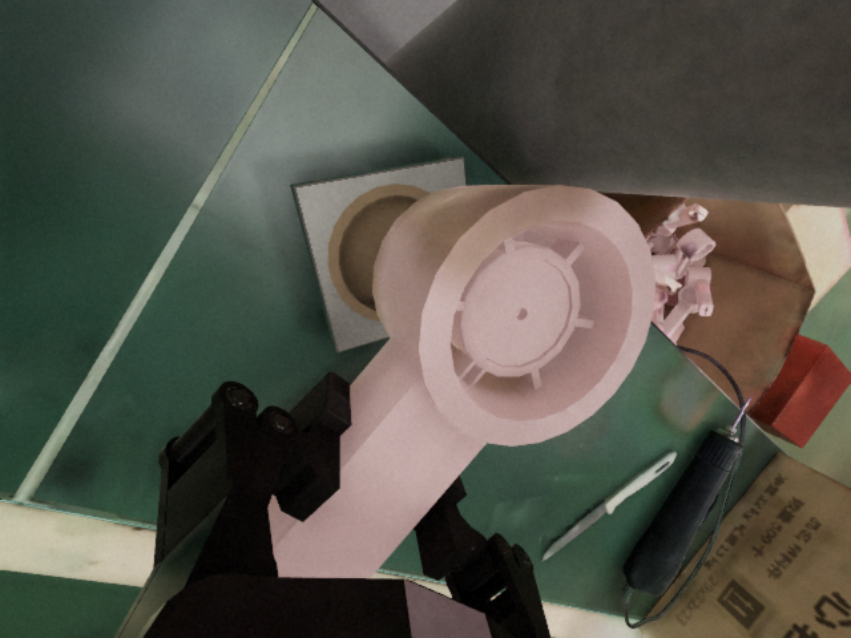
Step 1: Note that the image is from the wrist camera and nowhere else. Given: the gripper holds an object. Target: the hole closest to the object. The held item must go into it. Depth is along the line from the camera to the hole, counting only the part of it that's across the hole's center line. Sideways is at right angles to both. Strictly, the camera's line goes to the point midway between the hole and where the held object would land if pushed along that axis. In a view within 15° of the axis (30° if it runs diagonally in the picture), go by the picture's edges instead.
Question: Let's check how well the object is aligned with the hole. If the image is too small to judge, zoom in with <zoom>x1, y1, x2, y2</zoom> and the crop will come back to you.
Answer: <zoom>290, 70, 700, 480</zoom>
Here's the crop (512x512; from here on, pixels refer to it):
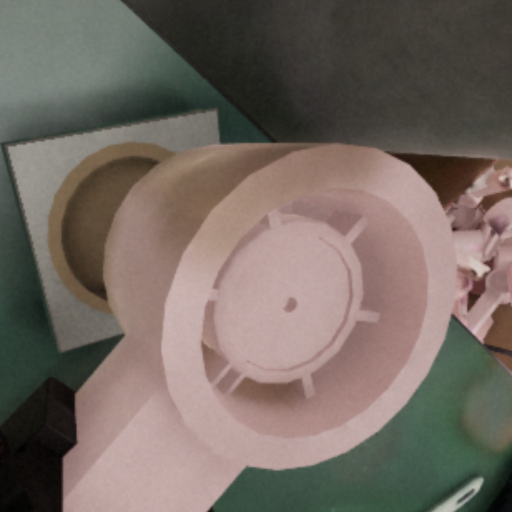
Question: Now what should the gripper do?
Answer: Tilt the object's rear end 3 degrees farther from the camera, pivoting on its leading end. Move the object 4.7 mm down in the image and 12.3 mm farther from the camera. Then guide it straight in.
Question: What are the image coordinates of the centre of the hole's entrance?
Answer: (135, 233)
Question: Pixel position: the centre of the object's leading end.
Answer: (214, 263)
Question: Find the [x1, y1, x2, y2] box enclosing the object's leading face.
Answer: [102, 144, 312, 367]
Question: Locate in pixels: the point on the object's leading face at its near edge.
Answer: (118, 206)
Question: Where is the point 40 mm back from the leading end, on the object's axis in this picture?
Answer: (298, 309)
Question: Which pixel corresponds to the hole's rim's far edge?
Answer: (192, 266)
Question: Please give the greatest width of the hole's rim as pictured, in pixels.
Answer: 150 px
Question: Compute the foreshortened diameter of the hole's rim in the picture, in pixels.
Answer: 140 px
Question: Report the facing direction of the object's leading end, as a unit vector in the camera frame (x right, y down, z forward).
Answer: [-0.32, -0.30, 0.90]
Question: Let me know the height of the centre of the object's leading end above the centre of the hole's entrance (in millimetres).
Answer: 92.6 mm
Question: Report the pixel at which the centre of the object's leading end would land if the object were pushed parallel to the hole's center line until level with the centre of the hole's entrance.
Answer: (117, 210)
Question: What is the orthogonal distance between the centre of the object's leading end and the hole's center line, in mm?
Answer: 13.1 mm
